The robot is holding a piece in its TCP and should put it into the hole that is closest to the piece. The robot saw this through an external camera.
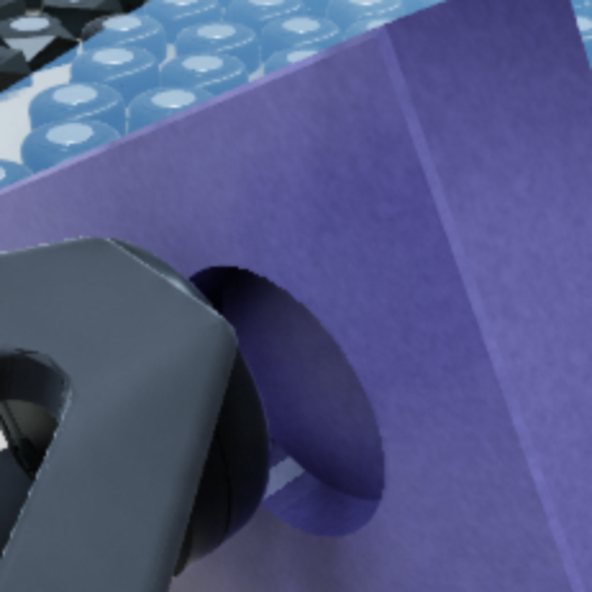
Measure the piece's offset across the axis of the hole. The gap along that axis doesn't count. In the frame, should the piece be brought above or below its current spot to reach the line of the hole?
Below
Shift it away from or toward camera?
Away
